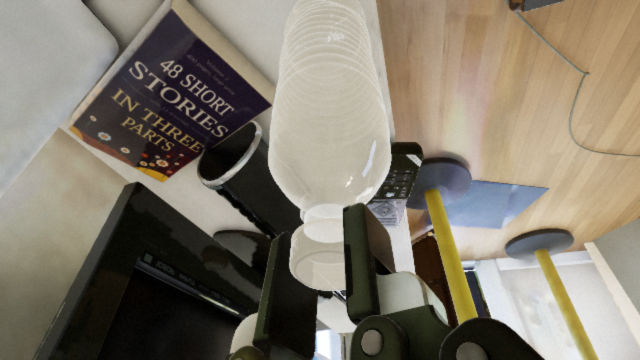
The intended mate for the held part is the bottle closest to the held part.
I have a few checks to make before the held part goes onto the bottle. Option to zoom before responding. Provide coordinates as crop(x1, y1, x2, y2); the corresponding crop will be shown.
crop(260, 130, 430, 300)
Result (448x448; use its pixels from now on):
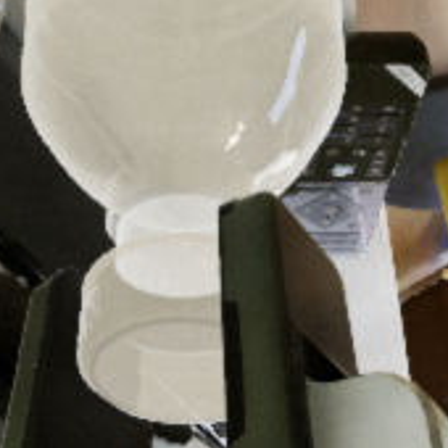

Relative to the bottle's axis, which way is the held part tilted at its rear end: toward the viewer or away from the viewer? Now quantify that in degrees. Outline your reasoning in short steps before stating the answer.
If it were straight, the held part would be seen about 63° from end-on
It's seen about 53° from end-on
Its rear end leans 63 - 53 = 10° toward the viewer, so its leading end points away from the viewer
Answer: 10° toward

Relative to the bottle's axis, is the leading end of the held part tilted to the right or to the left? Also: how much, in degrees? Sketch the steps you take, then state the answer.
Leading end at [185, 299]
10 mm back along its center line: [184, 364]
If it were straight, that would be at [185, 370]
The difference has a component of 1.9 px to the left
At about 7.9 px/mm, that's 1.9 / 7.9 = 0.2 mm
Its rear end leans asin(0.2 / 10) = 1° that way, so its leading end points to the right
Answer: 1° right

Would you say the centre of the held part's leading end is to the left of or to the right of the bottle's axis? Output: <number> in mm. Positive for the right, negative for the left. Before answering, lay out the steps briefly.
Leading end at [185, 299], bottle at [183, 266]
Gap along the axis ≈ 13.1 mm
Pushed straight on, it lands at [183, 217]
Its miss has a component of 1.4 px to the right
Scale that way ≈ 6.54 px/mm
Offset = 1.4 / 6.54 = 0.2 mm
Answer: +0.2

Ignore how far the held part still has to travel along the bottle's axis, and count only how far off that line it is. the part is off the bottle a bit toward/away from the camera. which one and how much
toward, 14.2 mm

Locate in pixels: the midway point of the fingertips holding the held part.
[183, 273]

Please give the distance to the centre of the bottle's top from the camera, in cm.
12.7 cm

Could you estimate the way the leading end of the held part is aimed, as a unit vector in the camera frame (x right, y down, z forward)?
[0.04, -0.66, 0.75]
